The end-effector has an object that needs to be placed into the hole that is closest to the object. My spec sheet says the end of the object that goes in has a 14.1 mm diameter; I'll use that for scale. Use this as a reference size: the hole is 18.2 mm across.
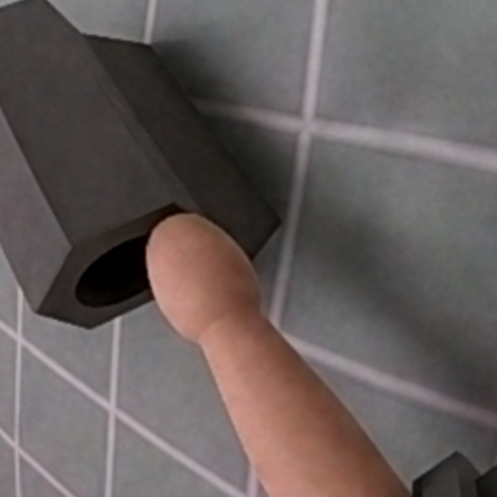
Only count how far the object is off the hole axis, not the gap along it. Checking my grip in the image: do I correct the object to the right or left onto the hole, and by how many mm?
Left, 9.2 mm
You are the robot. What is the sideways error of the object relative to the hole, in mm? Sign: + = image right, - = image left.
+9.2 mm
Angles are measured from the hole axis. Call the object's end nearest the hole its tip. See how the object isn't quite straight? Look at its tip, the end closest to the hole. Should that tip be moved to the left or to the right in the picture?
Left
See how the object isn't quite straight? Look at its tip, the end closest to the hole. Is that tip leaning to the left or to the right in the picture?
Right
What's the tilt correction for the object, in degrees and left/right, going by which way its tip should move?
3° left
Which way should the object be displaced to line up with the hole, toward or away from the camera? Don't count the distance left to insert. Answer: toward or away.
away
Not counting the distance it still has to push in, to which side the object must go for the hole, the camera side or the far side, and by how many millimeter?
To the far side, 8.1 mm.
